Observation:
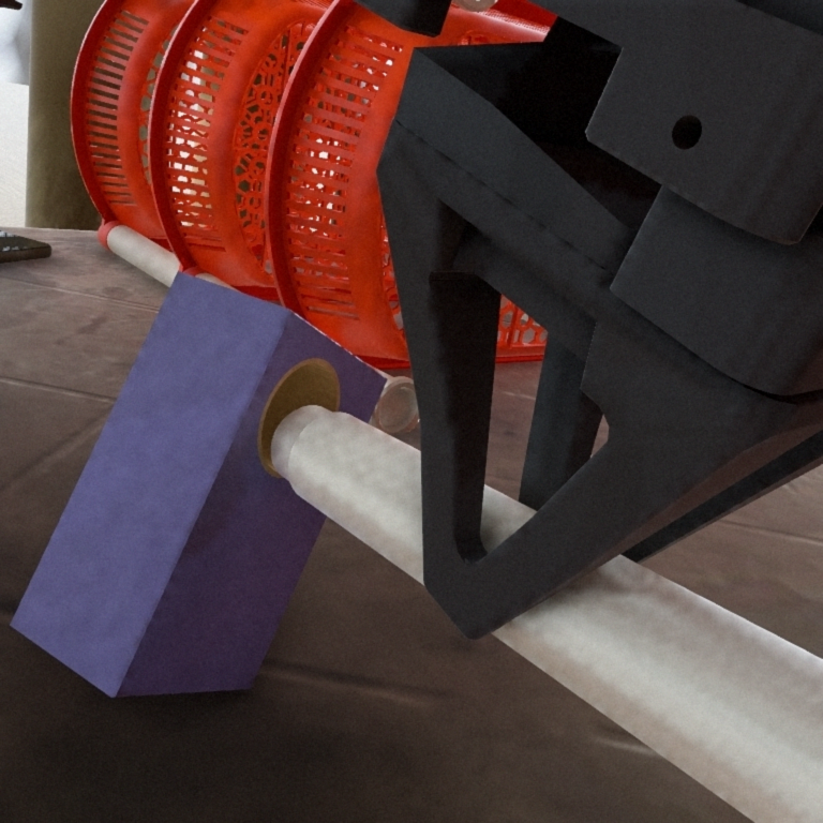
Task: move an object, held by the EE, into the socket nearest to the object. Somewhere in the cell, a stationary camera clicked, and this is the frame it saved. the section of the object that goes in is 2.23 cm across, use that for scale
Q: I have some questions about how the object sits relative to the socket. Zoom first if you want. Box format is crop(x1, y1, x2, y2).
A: crop(140, 230, 560, 650)
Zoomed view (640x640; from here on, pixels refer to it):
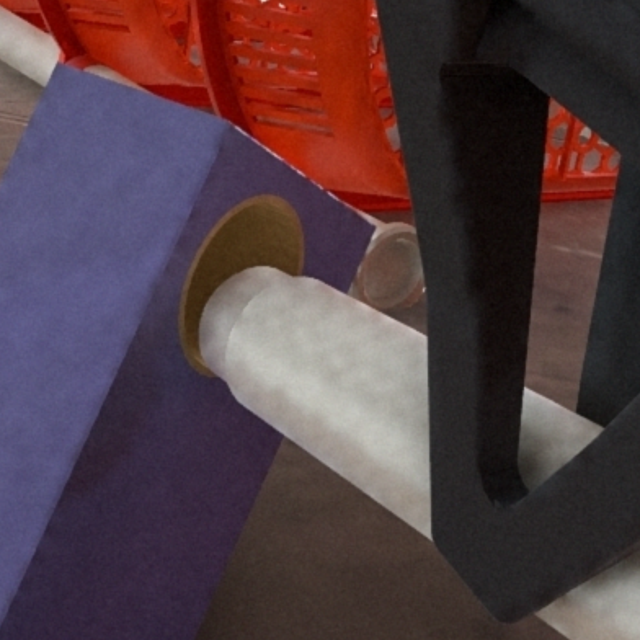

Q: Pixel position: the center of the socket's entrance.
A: (244, 286)

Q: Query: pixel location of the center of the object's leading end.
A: (247, 322)

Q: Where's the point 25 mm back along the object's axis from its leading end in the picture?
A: (344, 381)

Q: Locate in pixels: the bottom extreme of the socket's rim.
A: (209, 368)

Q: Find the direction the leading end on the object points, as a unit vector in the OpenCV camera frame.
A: [-0.64, -0.31, 0.70]

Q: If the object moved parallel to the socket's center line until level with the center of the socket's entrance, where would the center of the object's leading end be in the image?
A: (226, 313)

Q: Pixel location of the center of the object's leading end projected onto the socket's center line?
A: (265, 295)

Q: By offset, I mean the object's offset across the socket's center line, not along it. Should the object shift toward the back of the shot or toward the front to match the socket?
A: Toward the back

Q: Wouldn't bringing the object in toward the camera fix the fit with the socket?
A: No

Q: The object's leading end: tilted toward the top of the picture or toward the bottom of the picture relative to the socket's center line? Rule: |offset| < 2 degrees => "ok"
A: Up

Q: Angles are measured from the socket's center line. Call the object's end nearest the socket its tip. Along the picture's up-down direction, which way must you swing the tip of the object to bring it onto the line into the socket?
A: Downward

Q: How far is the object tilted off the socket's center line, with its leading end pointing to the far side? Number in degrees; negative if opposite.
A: 17

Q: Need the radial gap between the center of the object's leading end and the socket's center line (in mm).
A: 5.2
